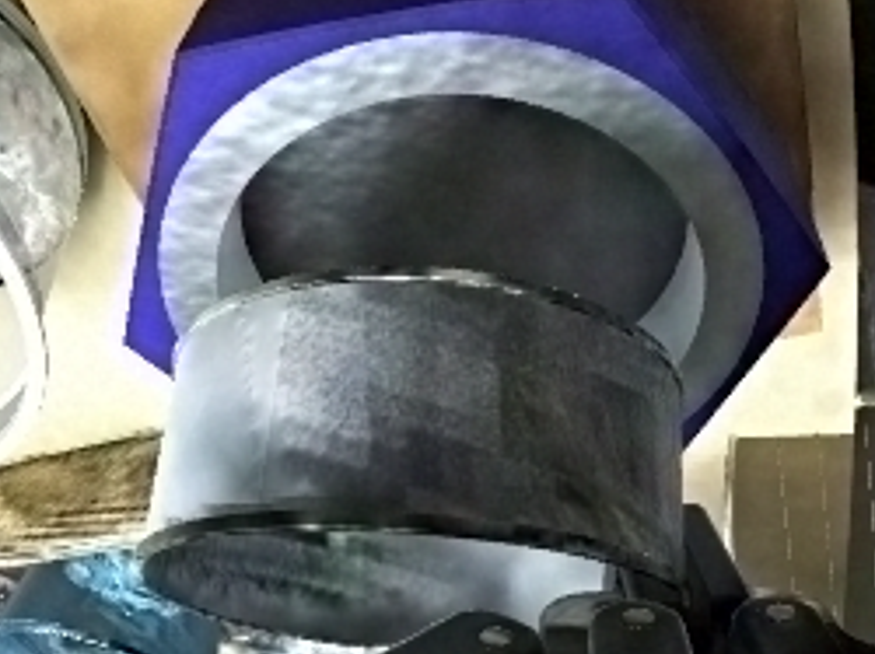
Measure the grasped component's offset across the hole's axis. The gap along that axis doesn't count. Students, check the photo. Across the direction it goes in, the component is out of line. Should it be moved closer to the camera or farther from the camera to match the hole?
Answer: Closer
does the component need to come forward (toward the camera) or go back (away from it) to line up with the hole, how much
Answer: forward, 4.0 mm
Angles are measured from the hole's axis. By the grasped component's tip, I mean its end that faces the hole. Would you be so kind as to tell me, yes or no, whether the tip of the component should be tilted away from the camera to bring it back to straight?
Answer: Yes
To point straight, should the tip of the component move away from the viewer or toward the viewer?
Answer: away
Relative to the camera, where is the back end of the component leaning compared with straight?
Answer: Away from the camera
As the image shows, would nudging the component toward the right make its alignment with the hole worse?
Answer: No
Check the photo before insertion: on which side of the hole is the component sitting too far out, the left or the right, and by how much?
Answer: The left, 4.4 mm
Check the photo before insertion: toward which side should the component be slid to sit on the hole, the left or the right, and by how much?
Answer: The right, 4.4 mm
